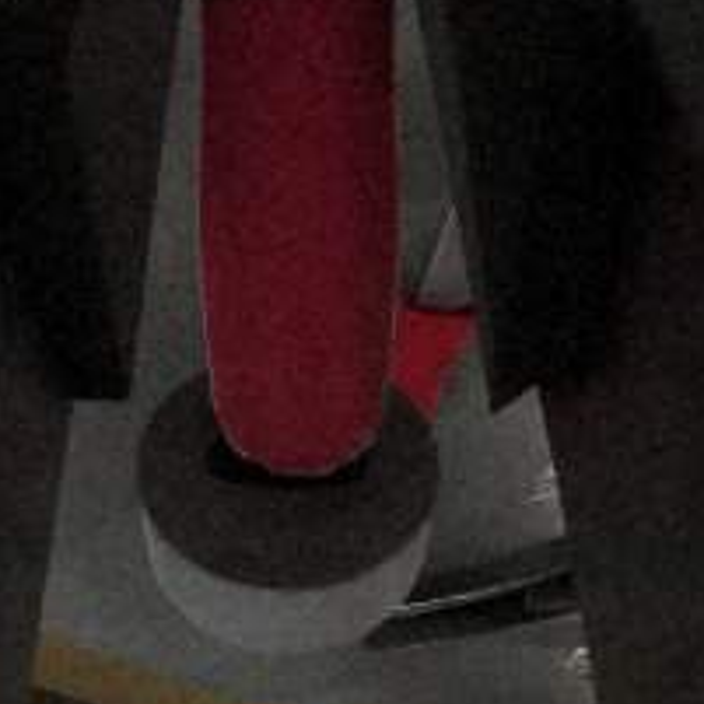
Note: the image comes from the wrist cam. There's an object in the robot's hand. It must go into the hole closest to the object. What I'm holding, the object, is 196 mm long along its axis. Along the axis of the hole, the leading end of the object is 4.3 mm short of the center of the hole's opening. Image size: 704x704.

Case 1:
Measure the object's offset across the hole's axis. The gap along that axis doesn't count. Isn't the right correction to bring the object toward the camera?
No
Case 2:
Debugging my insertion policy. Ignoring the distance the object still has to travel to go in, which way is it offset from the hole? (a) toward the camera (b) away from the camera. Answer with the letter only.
a
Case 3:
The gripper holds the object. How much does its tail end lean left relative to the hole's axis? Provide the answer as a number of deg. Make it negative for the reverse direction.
0
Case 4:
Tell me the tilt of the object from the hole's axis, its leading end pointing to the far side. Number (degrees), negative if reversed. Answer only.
4
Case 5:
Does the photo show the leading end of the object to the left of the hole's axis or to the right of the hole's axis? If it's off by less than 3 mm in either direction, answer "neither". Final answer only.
neither
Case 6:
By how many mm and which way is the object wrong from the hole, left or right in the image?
1.5 mm right
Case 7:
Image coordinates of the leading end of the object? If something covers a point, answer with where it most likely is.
(299, 459)
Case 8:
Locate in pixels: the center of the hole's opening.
(287, 460)
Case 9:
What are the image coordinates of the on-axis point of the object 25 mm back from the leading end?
(300, 350)
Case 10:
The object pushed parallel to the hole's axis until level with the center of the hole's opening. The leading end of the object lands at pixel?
(299, 476)
